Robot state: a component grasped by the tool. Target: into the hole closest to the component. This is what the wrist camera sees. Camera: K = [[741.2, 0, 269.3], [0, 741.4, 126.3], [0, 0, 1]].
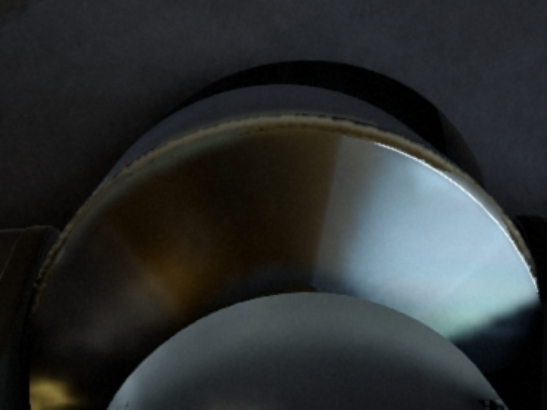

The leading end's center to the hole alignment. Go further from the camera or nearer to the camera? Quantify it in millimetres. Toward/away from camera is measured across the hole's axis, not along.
Nearer, 0.5 mm
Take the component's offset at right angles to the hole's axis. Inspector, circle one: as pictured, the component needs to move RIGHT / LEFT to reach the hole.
Right
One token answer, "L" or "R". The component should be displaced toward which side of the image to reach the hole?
R
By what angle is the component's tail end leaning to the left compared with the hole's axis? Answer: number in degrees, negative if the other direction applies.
-2
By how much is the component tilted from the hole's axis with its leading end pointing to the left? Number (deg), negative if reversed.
2
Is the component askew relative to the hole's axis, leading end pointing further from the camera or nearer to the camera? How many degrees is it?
Further, 10 deg
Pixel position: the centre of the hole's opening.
(301, 243)
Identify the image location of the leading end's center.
(278, 279)
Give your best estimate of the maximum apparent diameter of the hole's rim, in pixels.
378 px
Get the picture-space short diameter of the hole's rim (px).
333 px
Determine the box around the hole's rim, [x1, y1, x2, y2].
[112, 60, 488, 397]
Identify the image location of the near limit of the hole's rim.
(282, 60)
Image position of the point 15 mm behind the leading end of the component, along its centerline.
(289, 357)
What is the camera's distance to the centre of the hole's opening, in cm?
7.3 cm
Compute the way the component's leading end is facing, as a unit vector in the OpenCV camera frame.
[-0.04, -0.16, 0.99]
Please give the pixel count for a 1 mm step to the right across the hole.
10.2
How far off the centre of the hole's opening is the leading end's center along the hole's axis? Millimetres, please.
5.5 mm
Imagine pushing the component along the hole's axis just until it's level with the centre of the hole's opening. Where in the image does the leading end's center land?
(276, 250)
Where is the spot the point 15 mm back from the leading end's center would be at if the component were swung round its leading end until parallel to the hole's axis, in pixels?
(287, 390)
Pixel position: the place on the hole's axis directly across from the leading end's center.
(306, 272)
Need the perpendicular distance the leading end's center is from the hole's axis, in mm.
2.6 mm
